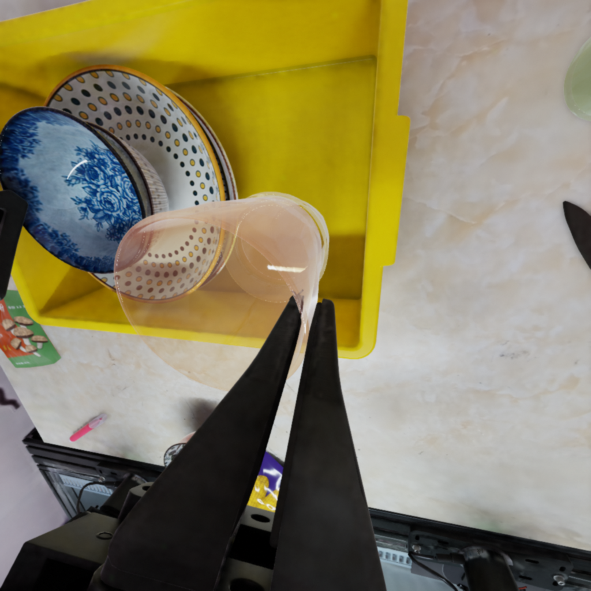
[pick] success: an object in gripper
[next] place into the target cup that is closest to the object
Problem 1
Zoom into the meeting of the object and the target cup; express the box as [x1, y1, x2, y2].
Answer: [170, 110, 400, 340]
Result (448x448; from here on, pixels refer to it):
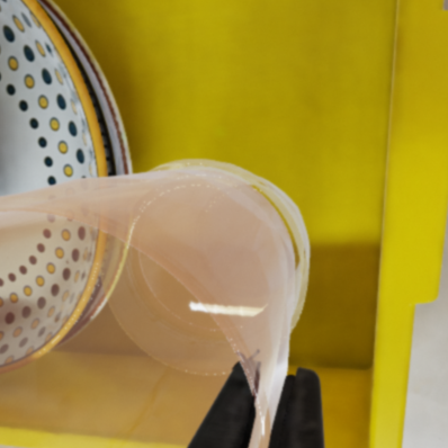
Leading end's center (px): (208, 261)
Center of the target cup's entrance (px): (198, 275)
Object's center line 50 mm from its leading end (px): (149, 323)
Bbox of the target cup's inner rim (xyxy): [105, 167, 301, 370]
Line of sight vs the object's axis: 27°
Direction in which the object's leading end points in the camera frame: [0.26, -0.49, 0.83]
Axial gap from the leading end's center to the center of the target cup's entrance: 1.49 cm
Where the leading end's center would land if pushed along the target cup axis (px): (220, 254)
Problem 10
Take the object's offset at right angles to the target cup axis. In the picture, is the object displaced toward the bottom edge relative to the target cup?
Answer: No
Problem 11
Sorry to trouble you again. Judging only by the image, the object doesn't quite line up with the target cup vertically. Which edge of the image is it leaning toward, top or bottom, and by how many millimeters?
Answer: Top, 8.4 mm
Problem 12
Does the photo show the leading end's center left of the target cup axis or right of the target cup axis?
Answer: Right
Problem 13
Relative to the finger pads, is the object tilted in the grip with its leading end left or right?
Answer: Right
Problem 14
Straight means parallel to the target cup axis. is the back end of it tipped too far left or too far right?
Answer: left
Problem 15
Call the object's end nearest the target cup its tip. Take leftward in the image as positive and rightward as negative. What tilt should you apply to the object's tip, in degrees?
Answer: 2°
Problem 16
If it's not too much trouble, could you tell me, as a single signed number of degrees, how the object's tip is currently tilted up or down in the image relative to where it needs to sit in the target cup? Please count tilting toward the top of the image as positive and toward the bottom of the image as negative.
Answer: +9°
